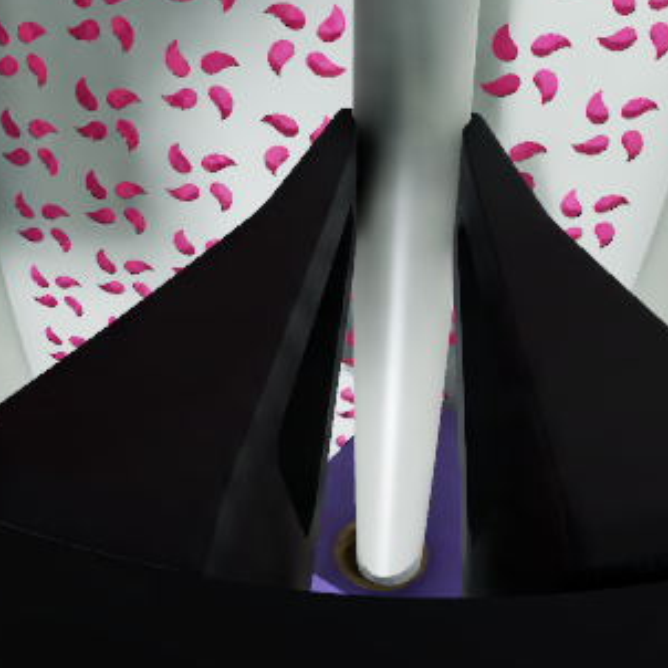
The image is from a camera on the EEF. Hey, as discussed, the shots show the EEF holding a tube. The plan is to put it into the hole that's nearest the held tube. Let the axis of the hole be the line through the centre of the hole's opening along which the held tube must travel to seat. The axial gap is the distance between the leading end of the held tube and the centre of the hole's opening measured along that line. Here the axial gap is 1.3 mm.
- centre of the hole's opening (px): (381, 552)
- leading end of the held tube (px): (388, 559)
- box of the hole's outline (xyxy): [342, 521, 419, 584]
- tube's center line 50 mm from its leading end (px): (393, 475)
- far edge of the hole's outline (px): (389, 522)
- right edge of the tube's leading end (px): (420, 564)
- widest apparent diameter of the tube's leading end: 64 px
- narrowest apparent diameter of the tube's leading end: 51 px
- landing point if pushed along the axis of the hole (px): (388, 561)
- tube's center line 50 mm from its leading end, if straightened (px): (411, 476)
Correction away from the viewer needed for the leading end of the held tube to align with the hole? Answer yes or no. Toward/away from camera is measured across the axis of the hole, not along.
yes
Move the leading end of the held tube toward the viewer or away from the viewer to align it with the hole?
away
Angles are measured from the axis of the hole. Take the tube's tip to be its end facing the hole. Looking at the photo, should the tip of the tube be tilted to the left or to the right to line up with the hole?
To the left.
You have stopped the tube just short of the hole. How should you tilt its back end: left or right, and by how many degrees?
Right, 5°
